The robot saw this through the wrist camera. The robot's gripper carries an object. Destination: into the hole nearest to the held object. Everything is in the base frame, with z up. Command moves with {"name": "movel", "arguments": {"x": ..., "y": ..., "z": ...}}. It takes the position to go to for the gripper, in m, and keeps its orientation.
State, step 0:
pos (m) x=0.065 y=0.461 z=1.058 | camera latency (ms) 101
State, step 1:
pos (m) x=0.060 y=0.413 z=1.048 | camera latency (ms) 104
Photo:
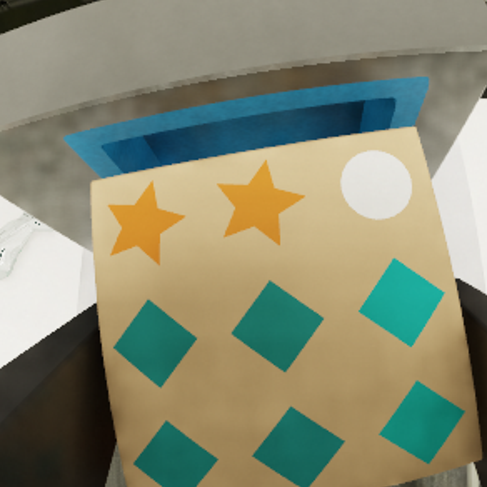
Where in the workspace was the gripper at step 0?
x=0.065 y=0.461 z=1.058
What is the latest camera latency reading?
104 ms
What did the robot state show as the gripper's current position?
x=0.060 y=0.413 z=1.048
